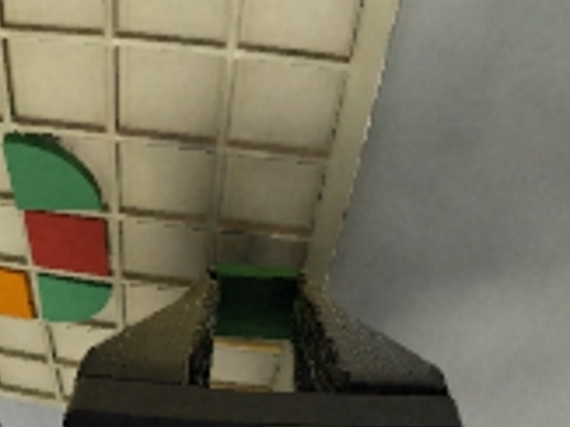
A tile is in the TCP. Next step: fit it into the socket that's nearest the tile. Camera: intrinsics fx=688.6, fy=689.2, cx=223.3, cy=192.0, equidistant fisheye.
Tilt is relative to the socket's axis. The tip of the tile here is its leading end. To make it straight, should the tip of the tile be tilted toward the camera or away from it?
The tip should be tilted 7° toward the camera.
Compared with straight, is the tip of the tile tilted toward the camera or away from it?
The tip is tilted 7° away from the camera.
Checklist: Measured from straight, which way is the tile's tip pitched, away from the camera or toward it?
The tip is pitched 7° away from the camera.
